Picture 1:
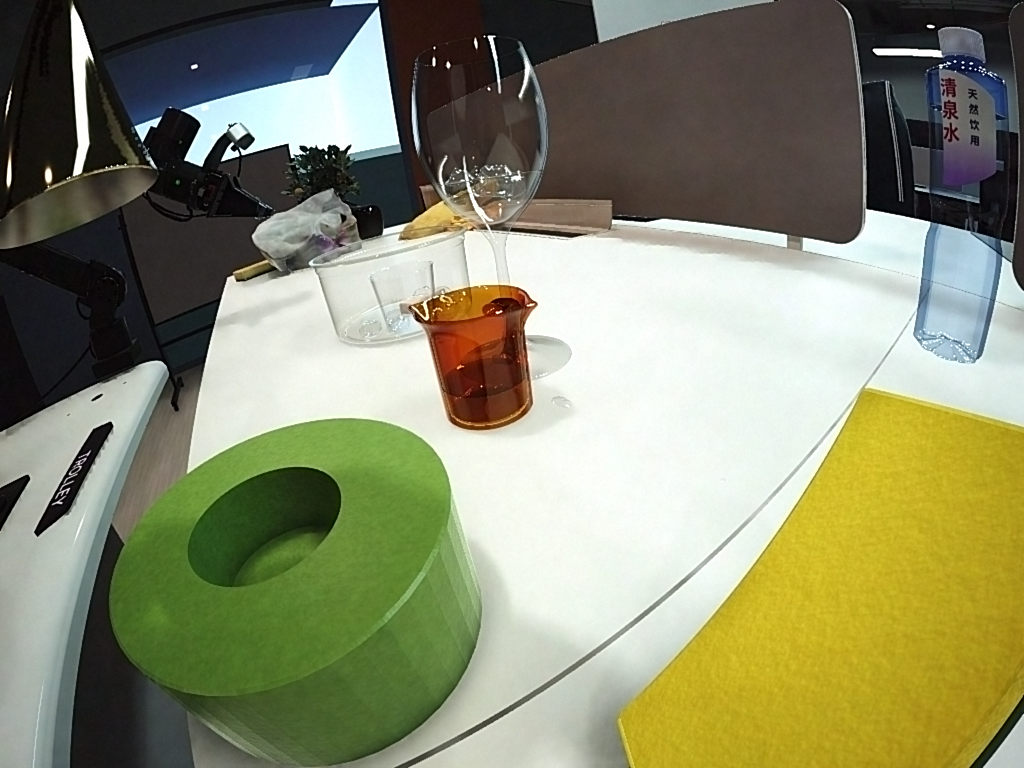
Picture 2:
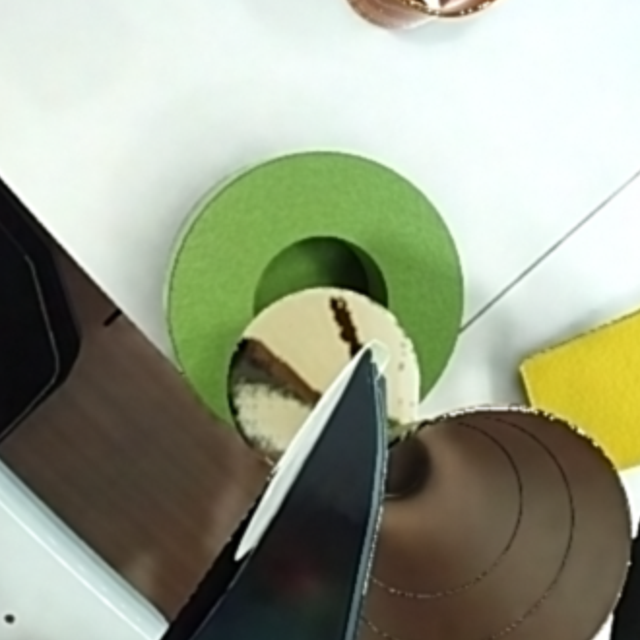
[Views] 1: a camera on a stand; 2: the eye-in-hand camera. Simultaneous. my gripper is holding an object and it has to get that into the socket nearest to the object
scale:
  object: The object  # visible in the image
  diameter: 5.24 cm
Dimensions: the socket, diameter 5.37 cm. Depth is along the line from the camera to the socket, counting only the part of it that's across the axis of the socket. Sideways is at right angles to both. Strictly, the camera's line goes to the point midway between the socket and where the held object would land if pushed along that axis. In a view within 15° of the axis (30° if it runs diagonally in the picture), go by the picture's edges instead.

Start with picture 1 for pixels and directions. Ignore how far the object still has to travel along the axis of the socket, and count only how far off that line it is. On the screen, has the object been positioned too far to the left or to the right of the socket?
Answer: It has been positioned too far to the left.
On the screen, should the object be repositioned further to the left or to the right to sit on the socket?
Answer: It should be repositioned further to the right.
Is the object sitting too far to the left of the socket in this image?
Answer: Yes
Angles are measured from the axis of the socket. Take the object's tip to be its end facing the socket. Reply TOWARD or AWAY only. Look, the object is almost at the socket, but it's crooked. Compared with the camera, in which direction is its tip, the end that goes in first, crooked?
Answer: TOWARD
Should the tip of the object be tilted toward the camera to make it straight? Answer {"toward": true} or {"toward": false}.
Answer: {"toward": false}
